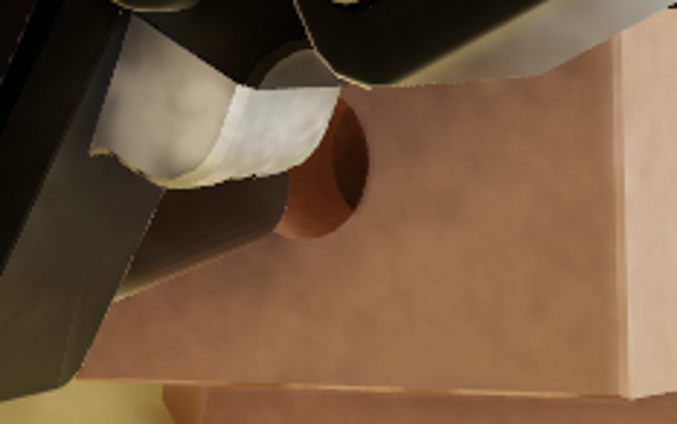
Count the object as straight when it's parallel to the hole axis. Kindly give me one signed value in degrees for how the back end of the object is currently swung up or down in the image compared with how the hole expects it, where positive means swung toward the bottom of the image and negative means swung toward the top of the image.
+10°

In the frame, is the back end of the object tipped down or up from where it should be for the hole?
down

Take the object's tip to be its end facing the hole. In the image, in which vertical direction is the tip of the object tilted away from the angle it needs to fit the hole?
Up

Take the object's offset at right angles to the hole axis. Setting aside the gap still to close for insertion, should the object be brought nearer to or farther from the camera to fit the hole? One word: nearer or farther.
nearer

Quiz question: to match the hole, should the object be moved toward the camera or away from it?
Toward it

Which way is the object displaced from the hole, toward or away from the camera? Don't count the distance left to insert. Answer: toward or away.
away

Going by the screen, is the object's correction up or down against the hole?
The correction is up on the screen.

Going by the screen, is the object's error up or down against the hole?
The error is down on the screen.
